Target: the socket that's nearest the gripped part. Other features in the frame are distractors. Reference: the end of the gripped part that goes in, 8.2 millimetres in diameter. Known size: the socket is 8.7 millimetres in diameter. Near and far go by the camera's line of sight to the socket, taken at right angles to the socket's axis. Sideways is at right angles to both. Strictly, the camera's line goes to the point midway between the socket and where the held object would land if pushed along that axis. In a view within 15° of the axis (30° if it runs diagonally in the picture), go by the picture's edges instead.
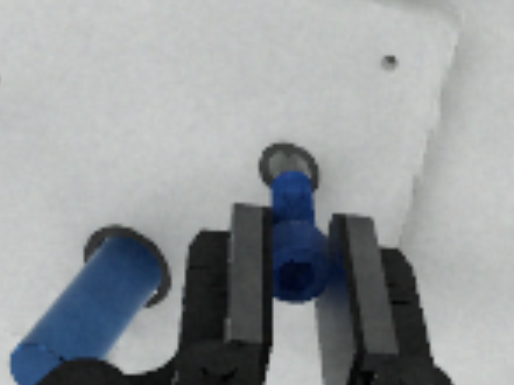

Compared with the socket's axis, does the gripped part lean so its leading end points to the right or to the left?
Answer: left

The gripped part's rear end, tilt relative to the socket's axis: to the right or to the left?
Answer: right

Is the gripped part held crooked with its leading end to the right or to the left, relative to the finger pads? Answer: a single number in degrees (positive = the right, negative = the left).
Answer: +1
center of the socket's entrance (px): [288, 171]
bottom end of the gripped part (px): [291, 186]
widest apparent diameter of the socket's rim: 44 px
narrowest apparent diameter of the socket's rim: 37 px
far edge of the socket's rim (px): [278, 186]
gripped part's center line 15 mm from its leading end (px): [293, 230]
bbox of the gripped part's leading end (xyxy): [270, 168, 312, 203]
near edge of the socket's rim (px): [299, 155]
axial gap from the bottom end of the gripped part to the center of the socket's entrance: 4.3 mm
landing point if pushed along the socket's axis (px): [297, 176]
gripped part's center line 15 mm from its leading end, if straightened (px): [267, 223]
